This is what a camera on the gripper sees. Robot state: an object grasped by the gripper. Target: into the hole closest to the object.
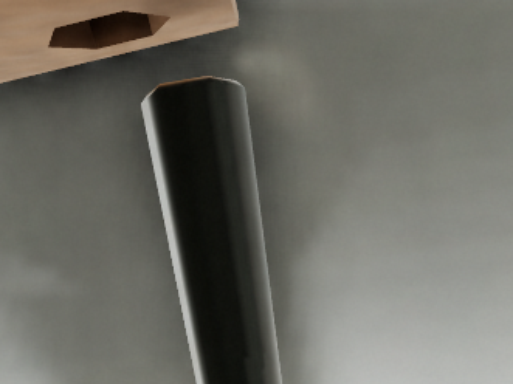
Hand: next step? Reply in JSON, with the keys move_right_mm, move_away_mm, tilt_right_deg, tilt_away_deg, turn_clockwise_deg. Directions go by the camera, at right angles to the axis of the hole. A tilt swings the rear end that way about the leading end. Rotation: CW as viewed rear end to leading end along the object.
{"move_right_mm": -5.7, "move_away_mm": 4.2, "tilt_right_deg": 4, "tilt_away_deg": 4, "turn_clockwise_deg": 0}

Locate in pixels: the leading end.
[191, 87]

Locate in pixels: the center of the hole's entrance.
[108, 32]

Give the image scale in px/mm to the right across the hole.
11.6

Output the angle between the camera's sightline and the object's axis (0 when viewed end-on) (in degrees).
80 degrees

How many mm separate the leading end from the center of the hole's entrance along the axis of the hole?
6 mm

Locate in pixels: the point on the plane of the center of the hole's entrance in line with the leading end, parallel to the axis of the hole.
[172, 5]

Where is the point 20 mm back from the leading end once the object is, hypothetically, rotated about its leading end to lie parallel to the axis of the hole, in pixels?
[241, 308]
